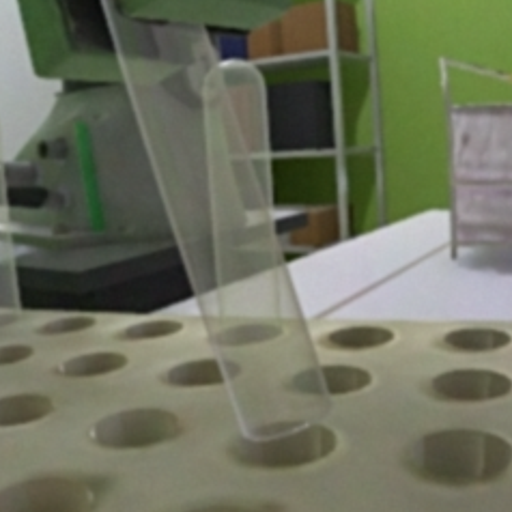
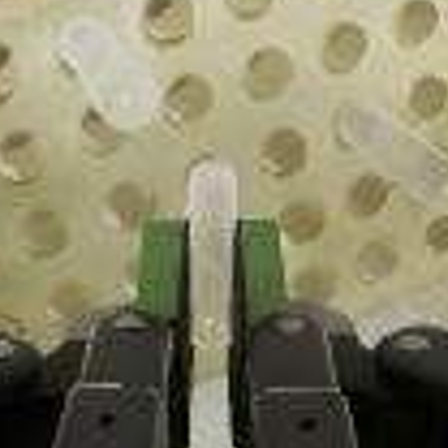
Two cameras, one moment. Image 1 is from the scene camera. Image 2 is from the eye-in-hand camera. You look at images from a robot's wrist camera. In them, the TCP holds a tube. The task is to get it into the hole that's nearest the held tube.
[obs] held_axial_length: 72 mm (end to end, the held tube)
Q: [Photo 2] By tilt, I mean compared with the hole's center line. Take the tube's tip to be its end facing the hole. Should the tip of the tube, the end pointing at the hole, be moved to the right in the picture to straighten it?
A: No

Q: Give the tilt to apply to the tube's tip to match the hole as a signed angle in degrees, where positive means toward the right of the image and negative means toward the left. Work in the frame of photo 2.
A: -18°

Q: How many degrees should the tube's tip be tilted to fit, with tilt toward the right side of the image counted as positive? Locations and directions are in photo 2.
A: -18°
